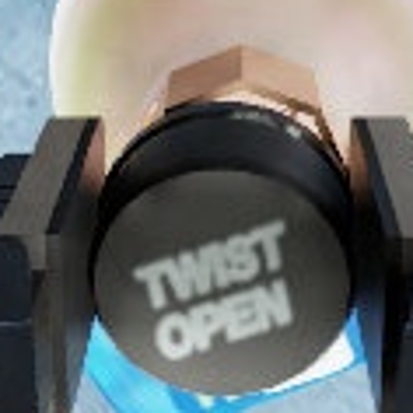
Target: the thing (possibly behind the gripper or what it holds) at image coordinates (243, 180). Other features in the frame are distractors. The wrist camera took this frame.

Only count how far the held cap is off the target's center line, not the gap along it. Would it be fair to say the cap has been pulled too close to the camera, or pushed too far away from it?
pushed
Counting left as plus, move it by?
-2.1 mm
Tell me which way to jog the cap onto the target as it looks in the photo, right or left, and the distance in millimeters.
Right, 2.1 millimeters
